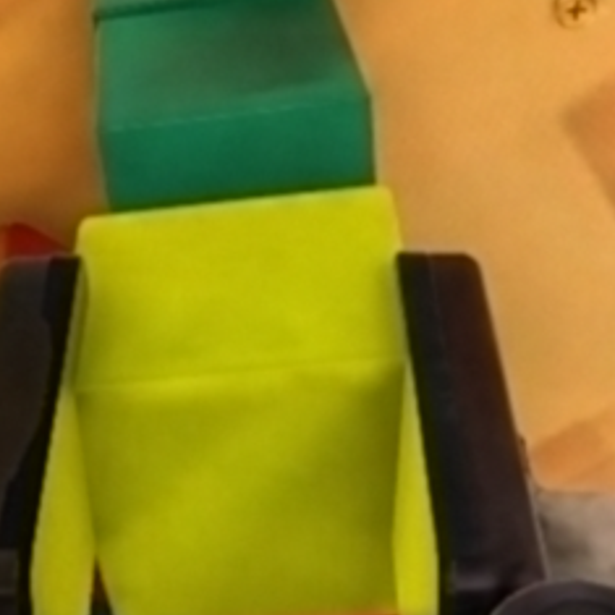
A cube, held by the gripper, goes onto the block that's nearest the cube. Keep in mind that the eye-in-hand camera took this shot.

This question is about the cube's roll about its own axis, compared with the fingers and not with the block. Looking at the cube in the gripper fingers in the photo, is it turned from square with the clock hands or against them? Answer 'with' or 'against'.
against
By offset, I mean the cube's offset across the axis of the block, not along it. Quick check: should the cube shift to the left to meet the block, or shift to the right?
It should shift to the right.
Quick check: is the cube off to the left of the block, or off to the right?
It's off to the left.
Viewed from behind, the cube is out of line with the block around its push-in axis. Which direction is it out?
Counterclockwise
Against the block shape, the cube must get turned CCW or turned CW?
CW
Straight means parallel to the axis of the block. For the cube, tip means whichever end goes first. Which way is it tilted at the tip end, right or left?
right
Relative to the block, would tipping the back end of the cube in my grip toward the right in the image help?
Yes
